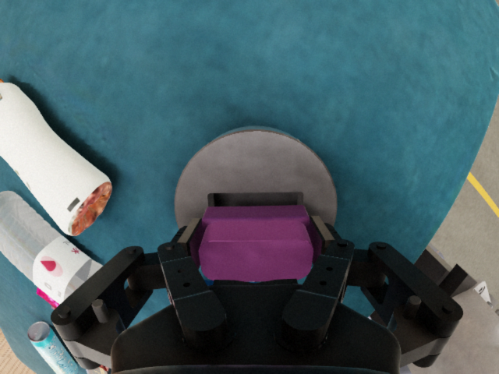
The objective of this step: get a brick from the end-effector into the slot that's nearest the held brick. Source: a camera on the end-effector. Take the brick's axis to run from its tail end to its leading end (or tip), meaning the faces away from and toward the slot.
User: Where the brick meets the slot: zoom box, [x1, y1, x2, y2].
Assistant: [150, 120, 320, 290]
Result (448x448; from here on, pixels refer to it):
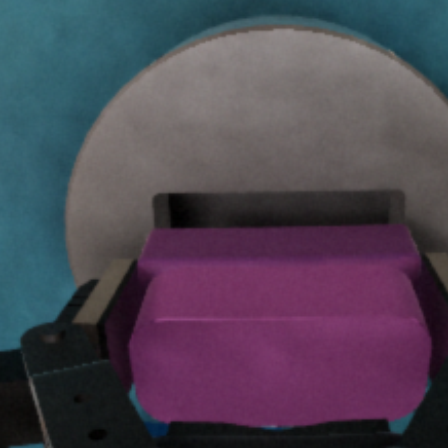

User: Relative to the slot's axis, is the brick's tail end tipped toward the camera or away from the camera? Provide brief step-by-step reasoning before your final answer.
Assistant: If it were straight, the brick would be seen about 28° from end-on
It's seen about 31° from end-on
Its tail end leans 31 - 28 = 3° away from the camera, so its leading end points toward the camera
Final answer: Away

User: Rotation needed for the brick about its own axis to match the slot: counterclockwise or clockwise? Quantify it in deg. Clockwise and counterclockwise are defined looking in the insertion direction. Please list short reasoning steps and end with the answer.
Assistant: Across its leading end, its midline runs from [154, 283] to [404, 279]
Matched to the slot, that would run from [154, 283] to [404, 279]
So it's rolled about 0°
Final answer: 0°

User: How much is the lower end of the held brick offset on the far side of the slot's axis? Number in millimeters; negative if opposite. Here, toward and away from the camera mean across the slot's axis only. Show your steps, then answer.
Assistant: Leading end at [279, 283], slot at [279, 250]
Gap along the axis ≈ 7.4 mm
Pushed straight in, it lands at [279, 270]
Its miss has a component of 19.9 px away from the camera
Scale that way ≈ 3.38 px/mm
Offset = 19.9 / 3.38 = 5.9 mm
Final answer: 5.9
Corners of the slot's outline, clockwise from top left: [151, 193], [406, 189], [398, 301], [162, 304]
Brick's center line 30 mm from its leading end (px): [280, 352]
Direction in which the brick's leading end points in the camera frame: [0.02, -0.36, 0.93]
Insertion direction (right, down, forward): [0.02, -0.31, 0.95]
